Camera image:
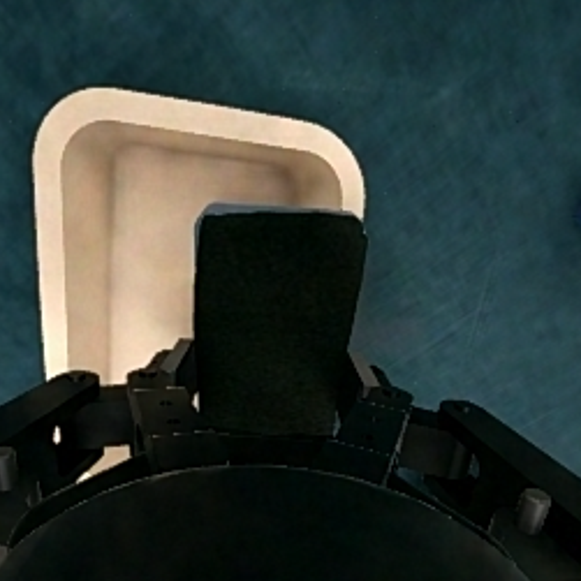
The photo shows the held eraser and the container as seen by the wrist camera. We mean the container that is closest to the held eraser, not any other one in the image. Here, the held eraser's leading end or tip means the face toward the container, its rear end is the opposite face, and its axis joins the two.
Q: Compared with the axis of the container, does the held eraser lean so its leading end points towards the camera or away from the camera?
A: towards
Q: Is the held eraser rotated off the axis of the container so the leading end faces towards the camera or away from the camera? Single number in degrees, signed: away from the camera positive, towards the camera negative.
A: -5
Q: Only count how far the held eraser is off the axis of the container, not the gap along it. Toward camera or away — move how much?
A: 1.8 mm away from the camera.
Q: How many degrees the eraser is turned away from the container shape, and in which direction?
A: 6° counterclockwise
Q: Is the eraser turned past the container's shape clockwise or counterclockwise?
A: counterclockwise
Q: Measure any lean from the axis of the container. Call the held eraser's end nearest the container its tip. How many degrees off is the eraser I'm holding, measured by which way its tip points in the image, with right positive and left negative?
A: 8°
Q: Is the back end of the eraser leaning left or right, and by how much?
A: Left, 8°
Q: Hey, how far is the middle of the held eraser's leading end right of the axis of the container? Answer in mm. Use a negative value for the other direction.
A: 32.6
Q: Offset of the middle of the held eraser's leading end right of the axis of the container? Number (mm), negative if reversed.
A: 32.6
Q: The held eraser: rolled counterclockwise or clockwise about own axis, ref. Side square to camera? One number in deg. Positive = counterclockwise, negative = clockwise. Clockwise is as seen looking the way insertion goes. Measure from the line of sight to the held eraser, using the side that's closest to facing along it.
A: -2
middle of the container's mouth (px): [190, 341]
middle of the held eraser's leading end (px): [270, 343]
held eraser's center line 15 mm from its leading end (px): [269, 363]
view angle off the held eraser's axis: 31°
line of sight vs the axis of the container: 25°
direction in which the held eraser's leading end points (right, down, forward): [0.05, -0.57, 0.82]
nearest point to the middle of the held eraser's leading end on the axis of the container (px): [189, 353]
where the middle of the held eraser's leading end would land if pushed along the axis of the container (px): [267, 332]
